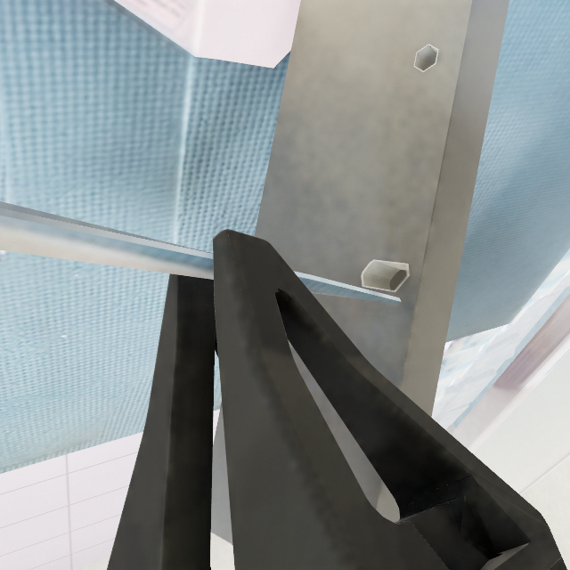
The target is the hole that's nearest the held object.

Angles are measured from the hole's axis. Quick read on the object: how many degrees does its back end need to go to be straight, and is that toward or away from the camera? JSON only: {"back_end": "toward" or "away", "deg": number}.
{"back_end": "away", "deg": 6}
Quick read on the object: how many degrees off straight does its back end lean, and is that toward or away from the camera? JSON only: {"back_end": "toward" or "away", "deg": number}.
{"back_end": "toward", "deg": 6}
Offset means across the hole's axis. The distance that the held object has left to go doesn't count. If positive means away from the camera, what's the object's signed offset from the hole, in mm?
-6.9 mm
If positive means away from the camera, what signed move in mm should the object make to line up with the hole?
+6.9 mm
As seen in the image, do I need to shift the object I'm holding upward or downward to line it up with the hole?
upward
